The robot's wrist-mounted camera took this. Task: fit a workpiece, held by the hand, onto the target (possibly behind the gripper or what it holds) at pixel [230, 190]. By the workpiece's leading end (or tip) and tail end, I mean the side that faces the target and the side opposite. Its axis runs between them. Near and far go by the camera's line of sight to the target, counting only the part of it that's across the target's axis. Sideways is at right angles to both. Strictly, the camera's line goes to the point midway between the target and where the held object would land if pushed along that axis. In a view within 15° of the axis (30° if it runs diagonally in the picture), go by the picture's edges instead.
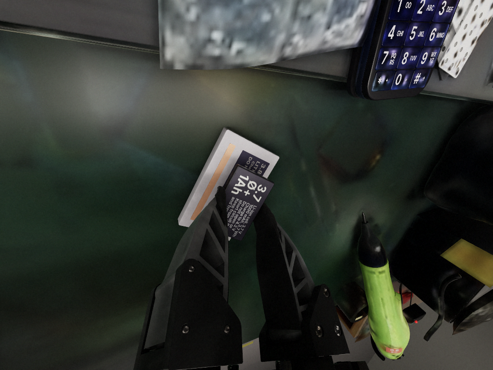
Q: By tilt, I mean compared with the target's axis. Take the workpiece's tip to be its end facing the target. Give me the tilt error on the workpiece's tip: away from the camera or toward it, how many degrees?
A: Away from the camera, 7°
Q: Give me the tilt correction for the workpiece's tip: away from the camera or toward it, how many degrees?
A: Toward the camera, 7°
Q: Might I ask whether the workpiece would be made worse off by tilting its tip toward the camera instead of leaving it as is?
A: No
